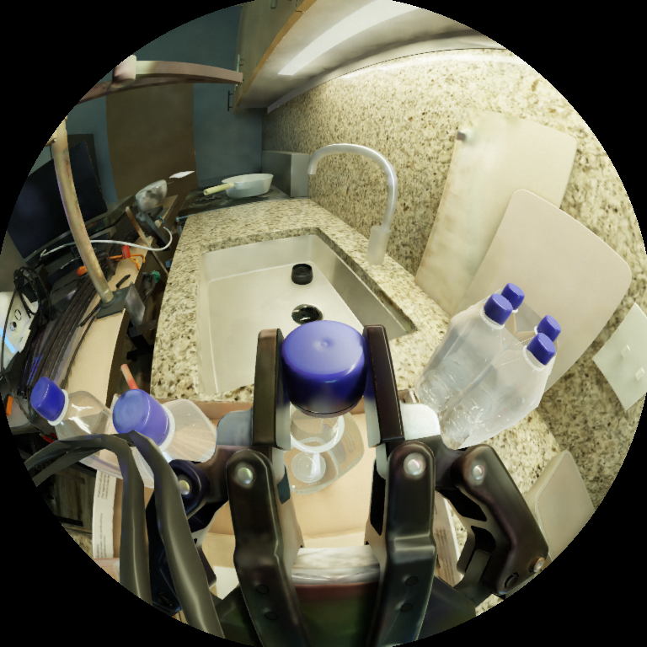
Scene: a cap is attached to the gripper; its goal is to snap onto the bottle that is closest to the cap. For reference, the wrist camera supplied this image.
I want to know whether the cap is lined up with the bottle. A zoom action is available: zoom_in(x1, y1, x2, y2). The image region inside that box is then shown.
zoom_in(250, 320, 410, 480)
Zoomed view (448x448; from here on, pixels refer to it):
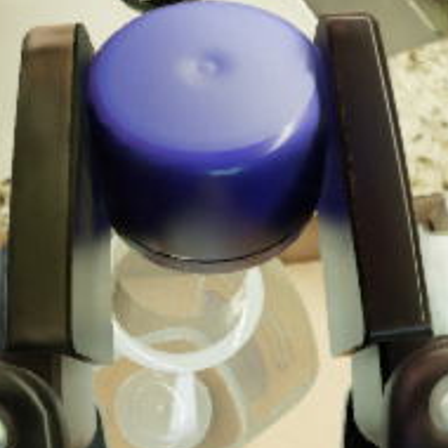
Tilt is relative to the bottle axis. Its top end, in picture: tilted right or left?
left
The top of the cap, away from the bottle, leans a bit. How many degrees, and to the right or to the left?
6° to the left
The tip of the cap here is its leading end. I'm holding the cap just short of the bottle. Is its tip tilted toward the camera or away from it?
Toward the camera.
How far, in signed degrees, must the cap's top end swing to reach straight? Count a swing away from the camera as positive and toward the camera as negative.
-7°
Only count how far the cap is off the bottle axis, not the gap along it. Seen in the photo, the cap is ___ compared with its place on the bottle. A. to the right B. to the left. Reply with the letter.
A
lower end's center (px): x=210, y=184
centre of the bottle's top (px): x=181, y=253
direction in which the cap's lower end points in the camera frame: [0.02, 0.79, 0.61]
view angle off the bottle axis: 23°
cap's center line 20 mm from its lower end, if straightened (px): x=224, y=95
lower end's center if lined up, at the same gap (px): x=189, y=182
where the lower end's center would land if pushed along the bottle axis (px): x=198, y=254
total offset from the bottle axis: 2.8 mm
